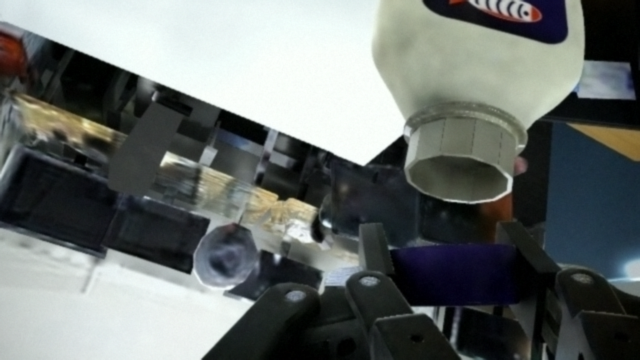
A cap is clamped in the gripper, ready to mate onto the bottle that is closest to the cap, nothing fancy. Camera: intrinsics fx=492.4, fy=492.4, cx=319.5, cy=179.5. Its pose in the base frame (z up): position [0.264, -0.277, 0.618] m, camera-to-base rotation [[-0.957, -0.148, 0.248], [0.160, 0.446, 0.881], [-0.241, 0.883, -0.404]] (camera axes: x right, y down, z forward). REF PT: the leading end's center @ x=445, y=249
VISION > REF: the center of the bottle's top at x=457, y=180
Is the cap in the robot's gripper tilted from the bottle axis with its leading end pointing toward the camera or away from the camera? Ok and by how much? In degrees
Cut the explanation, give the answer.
toward, 14 degrees

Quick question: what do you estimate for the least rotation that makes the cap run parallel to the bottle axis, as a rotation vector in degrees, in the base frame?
[14, 12, 0]

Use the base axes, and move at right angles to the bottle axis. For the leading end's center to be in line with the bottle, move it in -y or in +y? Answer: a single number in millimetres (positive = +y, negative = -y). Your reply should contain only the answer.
0

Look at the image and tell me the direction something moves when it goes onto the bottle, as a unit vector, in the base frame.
[0.00, 0.00, -1.00]

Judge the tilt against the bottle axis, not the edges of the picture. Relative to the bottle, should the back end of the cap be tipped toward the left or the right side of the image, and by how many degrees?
Toward the left side, 12 degrees

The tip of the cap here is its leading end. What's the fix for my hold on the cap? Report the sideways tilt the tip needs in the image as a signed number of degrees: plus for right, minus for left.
12°

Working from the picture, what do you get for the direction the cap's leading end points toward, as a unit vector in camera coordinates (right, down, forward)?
[-0.01, -0.97, 0.23]

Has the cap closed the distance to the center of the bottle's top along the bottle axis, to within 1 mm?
no

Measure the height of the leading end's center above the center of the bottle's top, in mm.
24 mm

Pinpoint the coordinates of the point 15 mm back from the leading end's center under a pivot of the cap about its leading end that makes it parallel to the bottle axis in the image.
x=438, y=296

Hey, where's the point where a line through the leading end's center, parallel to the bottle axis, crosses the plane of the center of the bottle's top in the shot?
x=455, y=180
